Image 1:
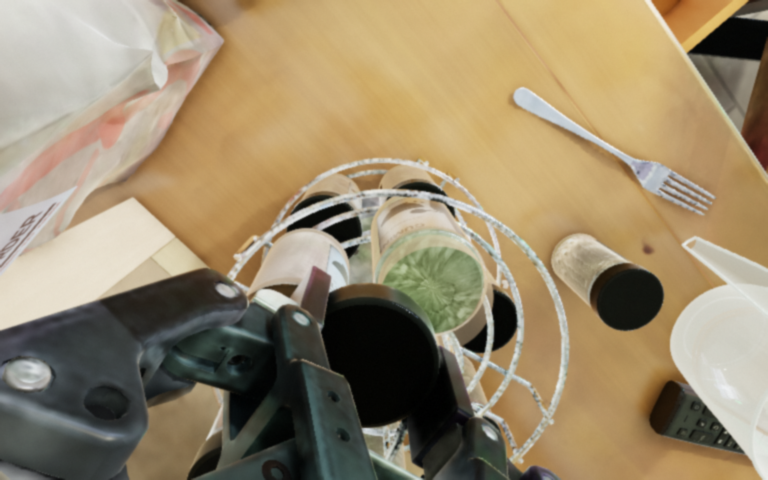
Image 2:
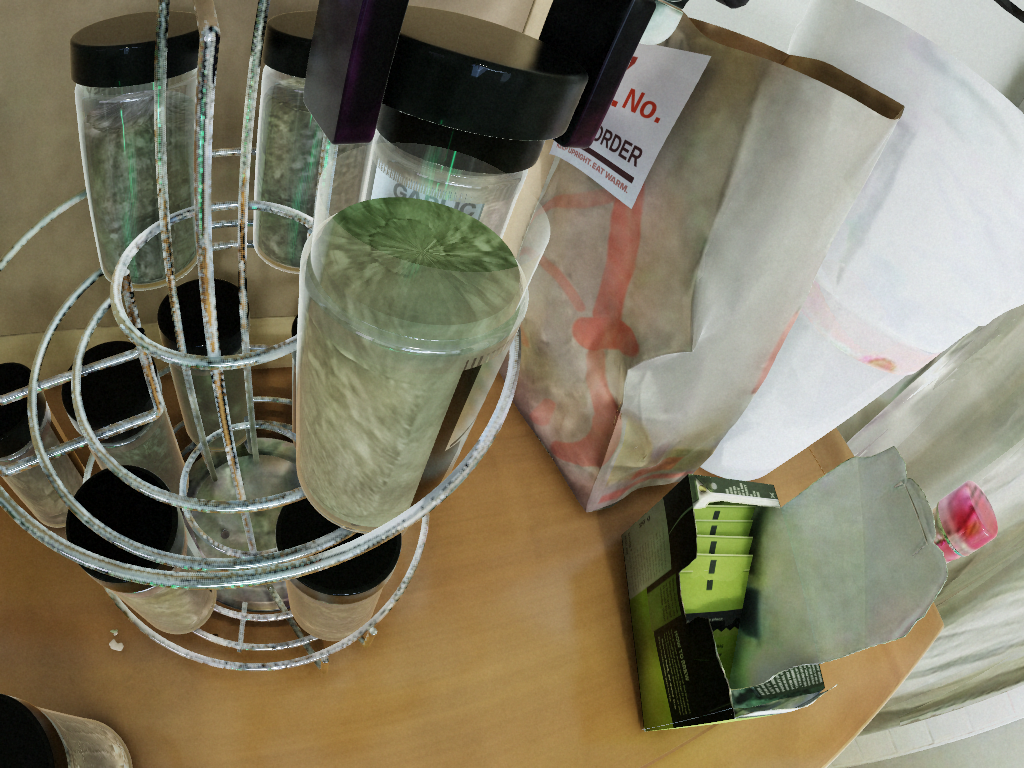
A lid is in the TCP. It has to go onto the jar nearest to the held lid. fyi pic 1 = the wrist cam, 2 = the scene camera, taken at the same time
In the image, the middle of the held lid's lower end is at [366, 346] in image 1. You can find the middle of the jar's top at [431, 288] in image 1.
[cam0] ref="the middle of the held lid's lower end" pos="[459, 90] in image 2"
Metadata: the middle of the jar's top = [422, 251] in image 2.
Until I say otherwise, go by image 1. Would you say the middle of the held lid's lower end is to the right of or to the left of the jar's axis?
left
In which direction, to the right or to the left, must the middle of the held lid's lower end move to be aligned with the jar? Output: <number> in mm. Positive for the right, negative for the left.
25.4
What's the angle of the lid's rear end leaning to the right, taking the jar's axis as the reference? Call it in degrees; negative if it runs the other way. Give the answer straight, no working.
-1
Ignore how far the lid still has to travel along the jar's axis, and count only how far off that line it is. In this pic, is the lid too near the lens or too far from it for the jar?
Too far
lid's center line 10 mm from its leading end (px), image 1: [366, 362]
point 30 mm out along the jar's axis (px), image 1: [444, 325]
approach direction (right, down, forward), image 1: [-0.04, -0.29, 0.96]
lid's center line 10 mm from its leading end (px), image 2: [474, 45]
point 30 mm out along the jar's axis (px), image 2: [469, 97]
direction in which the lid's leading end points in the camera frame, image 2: [-0.33, 0.63, 0.70]
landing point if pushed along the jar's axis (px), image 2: [431, 182]
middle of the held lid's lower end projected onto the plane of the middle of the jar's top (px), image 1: [366, 317]
